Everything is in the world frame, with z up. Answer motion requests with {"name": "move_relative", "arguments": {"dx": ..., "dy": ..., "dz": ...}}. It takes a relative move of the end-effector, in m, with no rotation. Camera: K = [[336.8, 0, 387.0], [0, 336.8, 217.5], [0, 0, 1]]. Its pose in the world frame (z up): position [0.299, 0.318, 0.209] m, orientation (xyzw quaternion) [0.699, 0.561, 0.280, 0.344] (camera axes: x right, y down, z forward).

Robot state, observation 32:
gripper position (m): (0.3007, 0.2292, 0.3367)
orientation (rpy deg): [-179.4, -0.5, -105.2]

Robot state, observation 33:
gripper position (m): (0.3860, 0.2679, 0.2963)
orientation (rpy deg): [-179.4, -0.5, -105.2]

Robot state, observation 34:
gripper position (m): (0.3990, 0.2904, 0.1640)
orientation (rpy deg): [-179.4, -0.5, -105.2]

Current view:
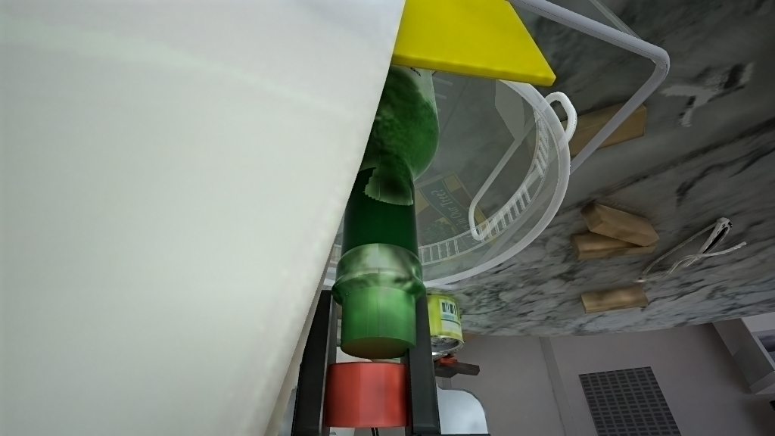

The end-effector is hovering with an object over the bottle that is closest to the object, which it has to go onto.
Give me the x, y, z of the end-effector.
(0.3990, 0.2904, 0.1640)
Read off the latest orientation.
[-179.4, -0.5, -105.2]
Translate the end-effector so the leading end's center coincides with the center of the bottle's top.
{"name": "move_relative", "arguments": {"dx": -0.0075, "dy": 0.0047, "dz": -0.0022}}
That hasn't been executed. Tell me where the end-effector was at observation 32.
(0.3007, 0.2292, 0.3367)
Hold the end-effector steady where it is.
{"name": "move_relative", "arguments": {"dx": 0.0000, "dy": 0.0000, "dz": 0.0000}}
